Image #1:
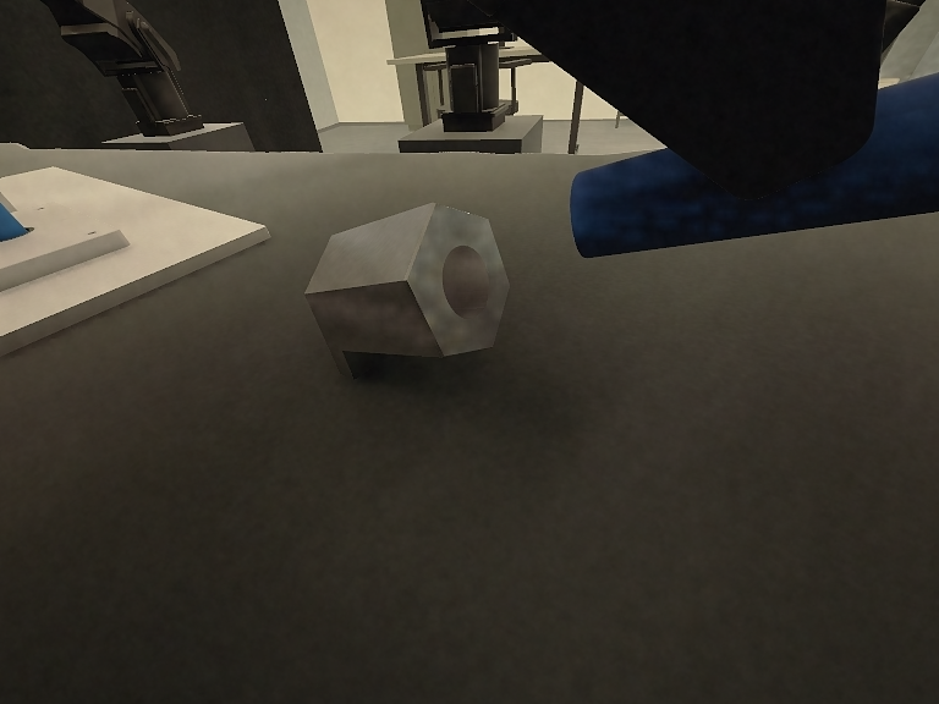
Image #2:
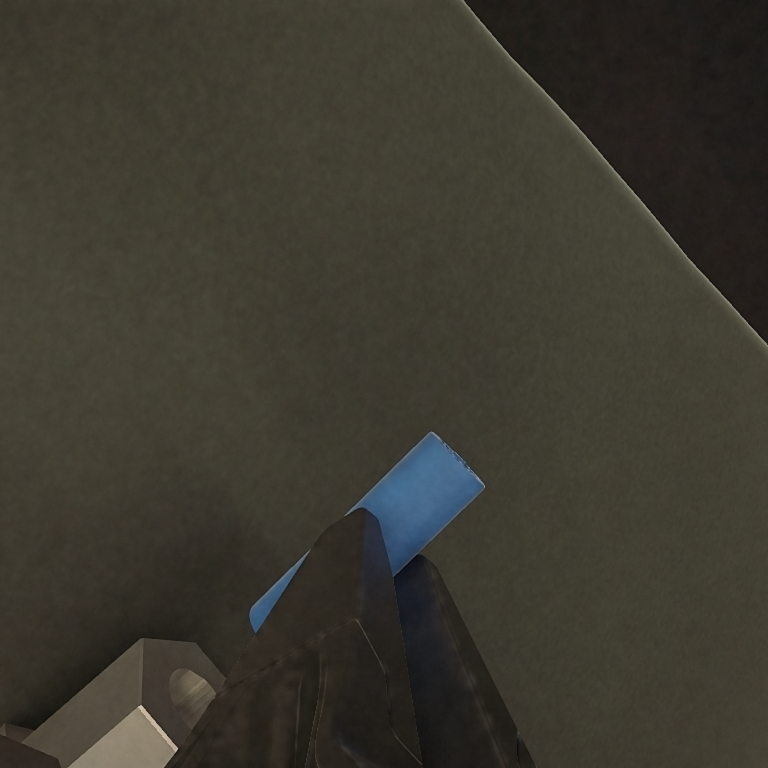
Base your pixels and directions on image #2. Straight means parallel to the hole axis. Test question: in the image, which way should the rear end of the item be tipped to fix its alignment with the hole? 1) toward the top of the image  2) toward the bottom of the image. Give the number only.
2

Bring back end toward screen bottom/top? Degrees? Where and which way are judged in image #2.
Toward screen bottom, 3.6°

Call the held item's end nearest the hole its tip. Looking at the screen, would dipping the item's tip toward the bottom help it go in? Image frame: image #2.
No

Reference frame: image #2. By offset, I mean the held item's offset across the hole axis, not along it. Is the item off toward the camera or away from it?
toward

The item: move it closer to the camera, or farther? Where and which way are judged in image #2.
Farther
